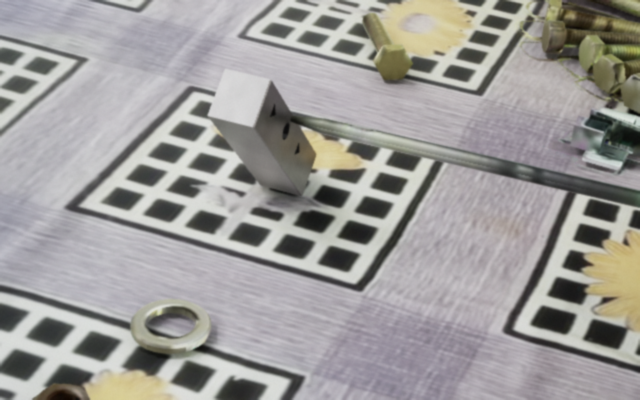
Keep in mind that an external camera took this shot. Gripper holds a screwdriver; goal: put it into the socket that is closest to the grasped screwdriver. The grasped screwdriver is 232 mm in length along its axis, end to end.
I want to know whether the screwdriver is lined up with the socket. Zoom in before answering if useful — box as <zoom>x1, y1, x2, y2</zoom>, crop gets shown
<zoom>260, 70, 360, 170</zoom>
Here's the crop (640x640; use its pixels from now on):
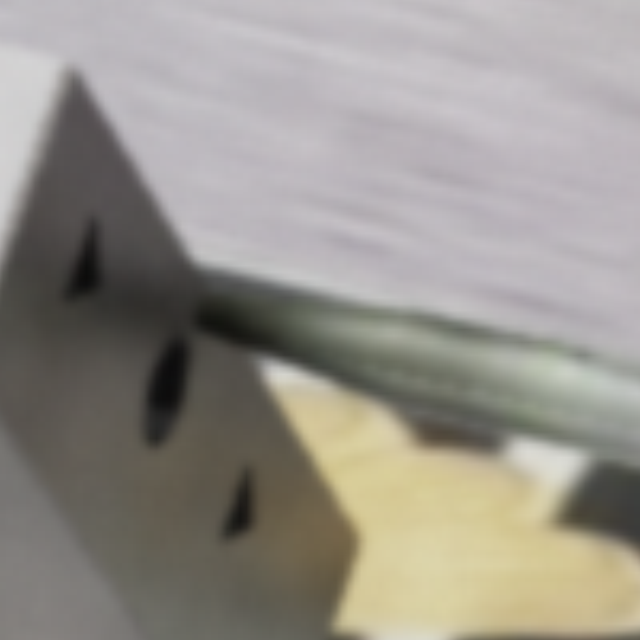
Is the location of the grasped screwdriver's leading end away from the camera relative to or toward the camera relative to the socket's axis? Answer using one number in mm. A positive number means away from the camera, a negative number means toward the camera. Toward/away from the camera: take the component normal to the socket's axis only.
+1.2
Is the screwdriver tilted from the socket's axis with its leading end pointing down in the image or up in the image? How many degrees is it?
0°
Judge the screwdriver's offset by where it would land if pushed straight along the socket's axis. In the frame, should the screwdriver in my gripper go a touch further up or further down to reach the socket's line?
down
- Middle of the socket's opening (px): (166, 391)
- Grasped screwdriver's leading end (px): (203, 311)
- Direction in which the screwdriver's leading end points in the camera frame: [-0.89, -0.23, 0.40]
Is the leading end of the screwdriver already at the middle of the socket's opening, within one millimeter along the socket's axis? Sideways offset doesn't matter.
Yes
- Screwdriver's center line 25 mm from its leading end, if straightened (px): (572, 403)
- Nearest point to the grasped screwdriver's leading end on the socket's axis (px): (176, 394)
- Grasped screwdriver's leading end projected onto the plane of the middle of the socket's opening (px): (193, 309)
